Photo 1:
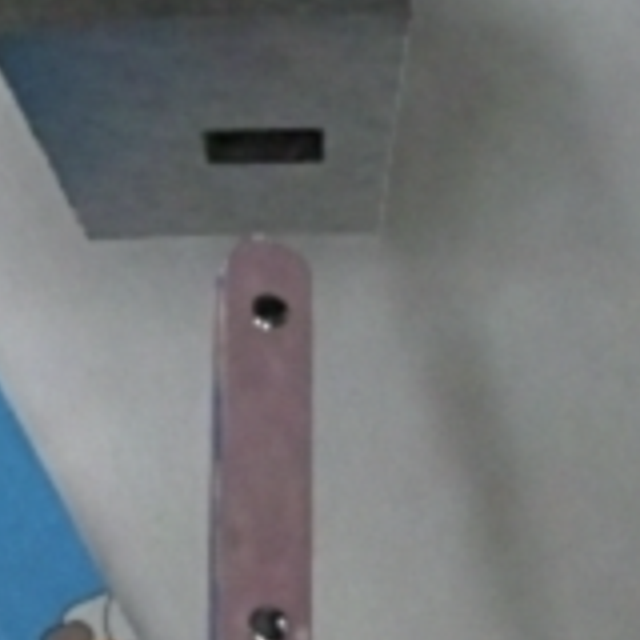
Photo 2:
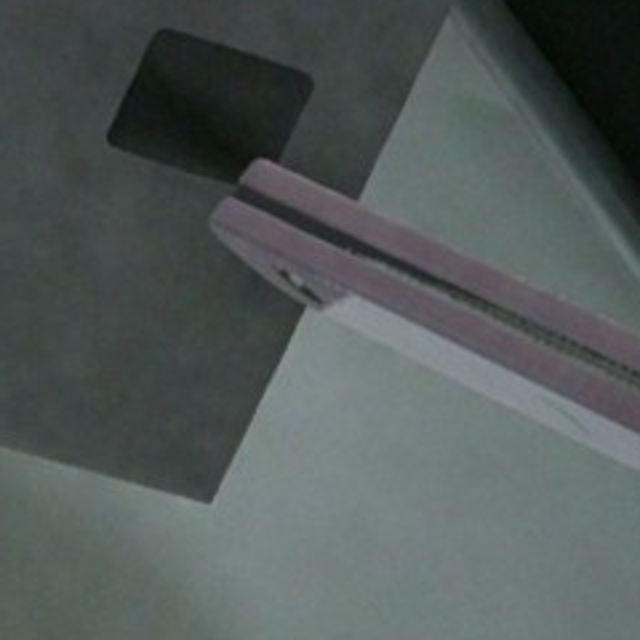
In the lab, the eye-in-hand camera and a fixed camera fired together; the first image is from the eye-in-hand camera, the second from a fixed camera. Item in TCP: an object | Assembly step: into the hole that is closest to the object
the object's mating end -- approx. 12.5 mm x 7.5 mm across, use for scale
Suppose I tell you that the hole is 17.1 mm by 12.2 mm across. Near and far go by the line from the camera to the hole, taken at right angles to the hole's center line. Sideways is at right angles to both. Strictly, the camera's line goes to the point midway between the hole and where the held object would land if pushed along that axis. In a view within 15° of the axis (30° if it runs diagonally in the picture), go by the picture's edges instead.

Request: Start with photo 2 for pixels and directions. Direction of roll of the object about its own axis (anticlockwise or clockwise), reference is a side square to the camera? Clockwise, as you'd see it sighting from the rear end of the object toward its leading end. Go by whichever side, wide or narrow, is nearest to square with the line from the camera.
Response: Clockwise
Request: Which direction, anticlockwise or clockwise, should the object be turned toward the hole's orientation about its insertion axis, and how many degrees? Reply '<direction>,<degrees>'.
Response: anticlockwise,21
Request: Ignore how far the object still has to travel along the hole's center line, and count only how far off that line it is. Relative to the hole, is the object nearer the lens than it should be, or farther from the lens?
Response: Farther
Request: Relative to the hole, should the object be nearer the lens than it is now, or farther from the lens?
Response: Nearer
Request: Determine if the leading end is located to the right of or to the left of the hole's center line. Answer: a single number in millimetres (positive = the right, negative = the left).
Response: -3.3
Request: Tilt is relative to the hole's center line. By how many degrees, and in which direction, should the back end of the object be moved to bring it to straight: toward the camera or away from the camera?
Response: 5°, away from the camera
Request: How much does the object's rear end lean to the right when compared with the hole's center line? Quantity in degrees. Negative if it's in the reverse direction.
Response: 11
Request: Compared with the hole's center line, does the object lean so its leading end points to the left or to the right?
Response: Left
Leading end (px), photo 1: (263, 253)
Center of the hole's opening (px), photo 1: (264, 146)
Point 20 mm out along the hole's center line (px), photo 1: (263, 271)
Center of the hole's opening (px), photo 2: (211, 110)
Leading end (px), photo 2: (259, 219)
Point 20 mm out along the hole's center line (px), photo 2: (295, 203)
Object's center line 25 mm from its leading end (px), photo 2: (395, 286)
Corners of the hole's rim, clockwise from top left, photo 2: (158, 23), (319, 75), (262, 195), (101, 145)
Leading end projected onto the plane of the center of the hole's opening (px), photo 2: (192, 145)
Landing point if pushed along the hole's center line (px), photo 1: (263, 157)
